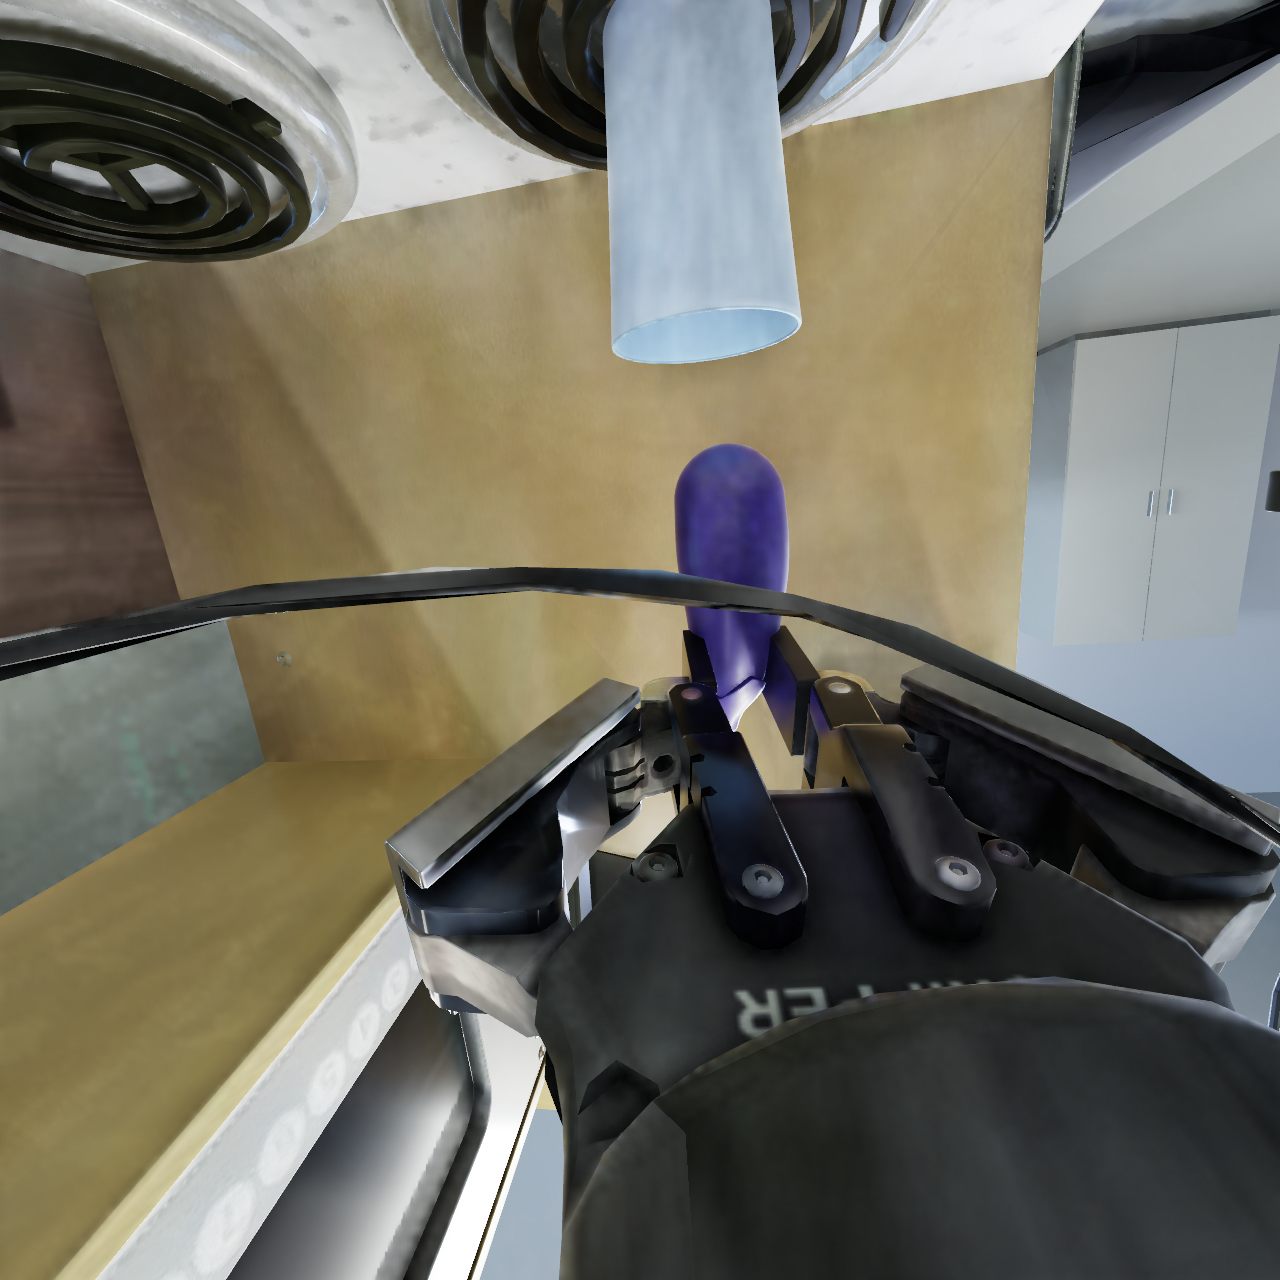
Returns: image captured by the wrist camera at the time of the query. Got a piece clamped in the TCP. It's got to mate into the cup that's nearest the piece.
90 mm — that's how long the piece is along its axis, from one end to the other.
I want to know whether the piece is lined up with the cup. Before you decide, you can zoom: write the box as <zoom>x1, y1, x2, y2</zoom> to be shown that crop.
<zoom>410, 60, 1160, 810</zoom>
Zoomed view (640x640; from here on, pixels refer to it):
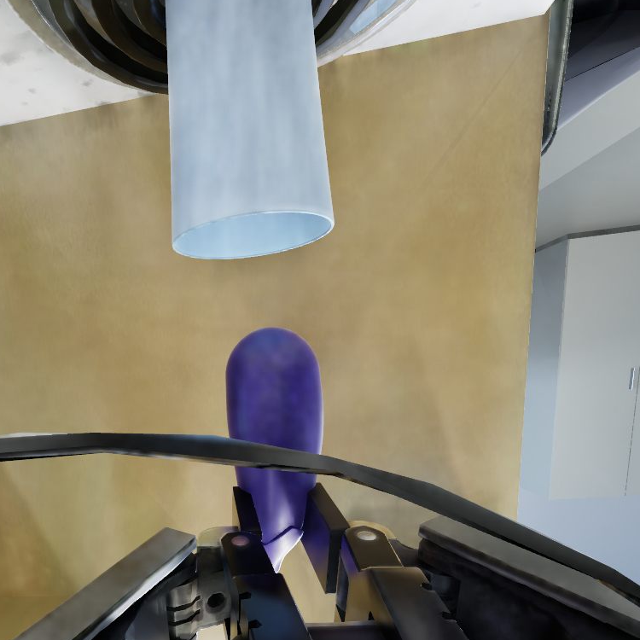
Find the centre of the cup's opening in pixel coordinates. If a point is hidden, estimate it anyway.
(251, 238)
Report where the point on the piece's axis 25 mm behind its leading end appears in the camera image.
(272, 406)
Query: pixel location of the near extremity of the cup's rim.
(249, 215)
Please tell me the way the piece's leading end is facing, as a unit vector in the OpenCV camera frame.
[-0.10, -0.95, -0.31]
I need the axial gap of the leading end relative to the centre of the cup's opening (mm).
26.0
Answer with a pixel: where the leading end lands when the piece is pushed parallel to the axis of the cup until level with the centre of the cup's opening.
(263, 236)
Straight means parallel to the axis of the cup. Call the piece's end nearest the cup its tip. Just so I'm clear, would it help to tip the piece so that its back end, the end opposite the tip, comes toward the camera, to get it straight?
Yes
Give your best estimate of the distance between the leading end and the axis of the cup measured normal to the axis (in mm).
3.5
